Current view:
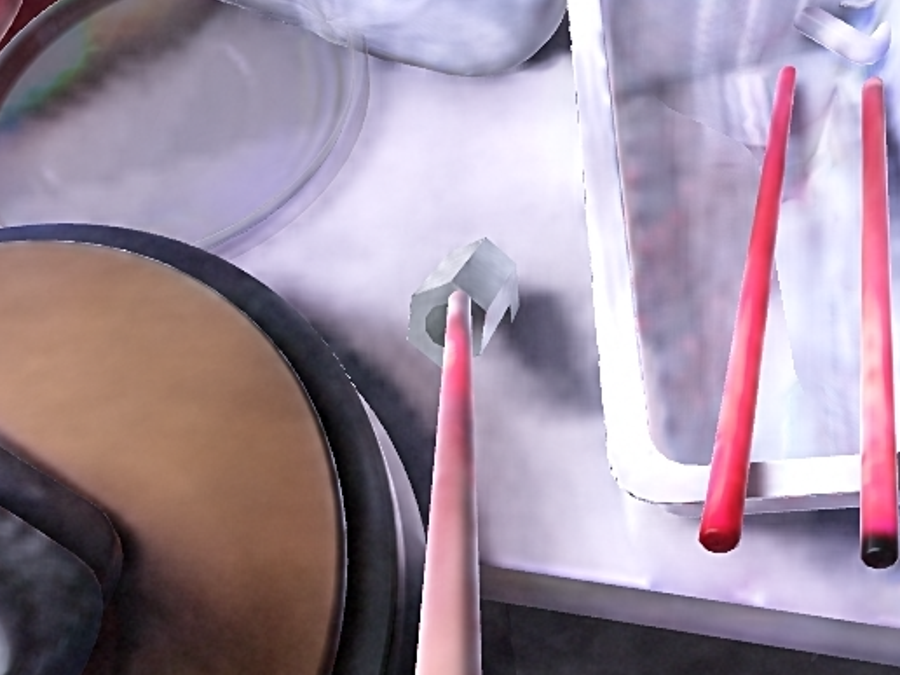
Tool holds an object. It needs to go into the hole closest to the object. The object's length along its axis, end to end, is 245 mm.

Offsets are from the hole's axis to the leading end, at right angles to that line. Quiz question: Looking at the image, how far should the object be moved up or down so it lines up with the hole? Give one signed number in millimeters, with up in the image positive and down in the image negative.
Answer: -8 mm
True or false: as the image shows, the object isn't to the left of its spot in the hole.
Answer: True
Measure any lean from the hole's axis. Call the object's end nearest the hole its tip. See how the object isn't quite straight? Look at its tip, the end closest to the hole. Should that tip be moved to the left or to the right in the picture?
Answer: Right
